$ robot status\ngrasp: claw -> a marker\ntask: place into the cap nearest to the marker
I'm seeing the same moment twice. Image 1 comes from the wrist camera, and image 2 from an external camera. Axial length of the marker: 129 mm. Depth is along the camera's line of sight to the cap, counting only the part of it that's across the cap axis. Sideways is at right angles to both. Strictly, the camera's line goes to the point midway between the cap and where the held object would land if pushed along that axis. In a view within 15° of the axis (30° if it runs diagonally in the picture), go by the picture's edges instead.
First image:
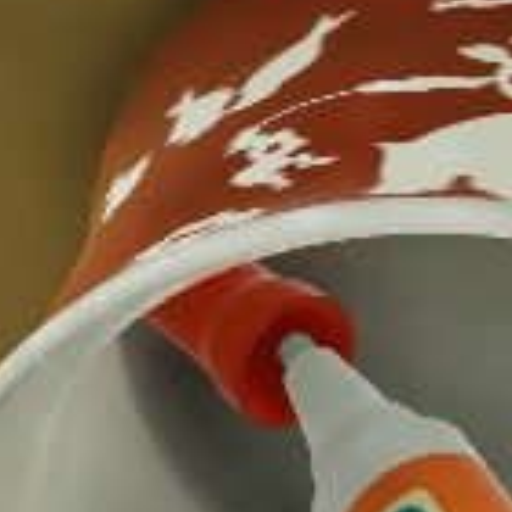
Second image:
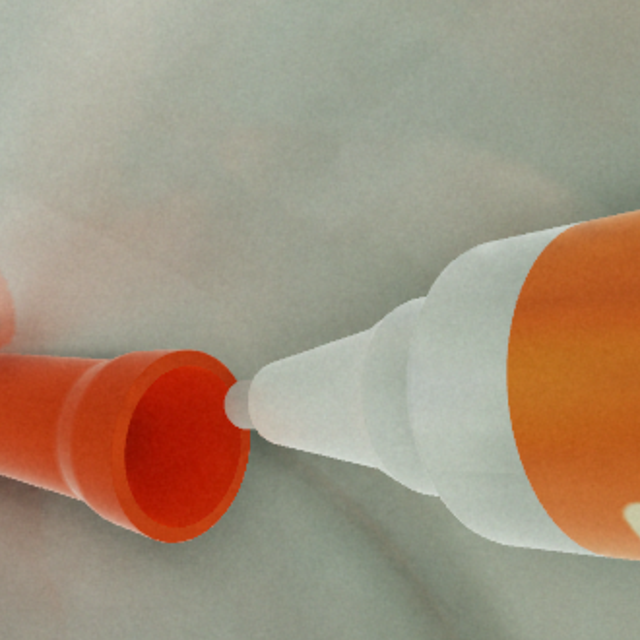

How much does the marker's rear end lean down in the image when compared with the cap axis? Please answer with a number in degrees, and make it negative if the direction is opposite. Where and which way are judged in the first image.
13
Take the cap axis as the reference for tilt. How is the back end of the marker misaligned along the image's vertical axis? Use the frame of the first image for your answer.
Tilted down
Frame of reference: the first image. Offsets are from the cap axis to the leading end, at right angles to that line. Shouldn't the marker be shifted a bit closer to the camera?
No
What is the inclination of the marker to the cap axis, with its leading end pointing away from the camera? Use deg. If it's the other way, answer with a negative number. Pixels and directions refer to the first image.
3
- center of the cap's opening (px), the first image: [295, 362]
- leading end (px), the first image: [292, 344]
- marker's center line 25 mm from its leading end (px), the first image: [393, 489]
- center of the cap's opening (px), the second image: [185, 446]
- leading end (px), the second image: [237, 405]
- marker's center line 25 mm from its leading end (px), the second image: [520, 391]
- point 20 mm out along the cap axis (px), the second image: [414, 491]
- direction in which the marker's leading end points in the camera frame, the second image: [-0.48, 0.06, 0.87]
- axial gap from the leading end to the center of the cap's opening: 2.6 mm
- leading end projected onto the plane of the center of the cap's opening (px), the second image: [213, 401]
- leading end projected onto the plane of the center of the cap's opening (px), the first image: [278, 334]
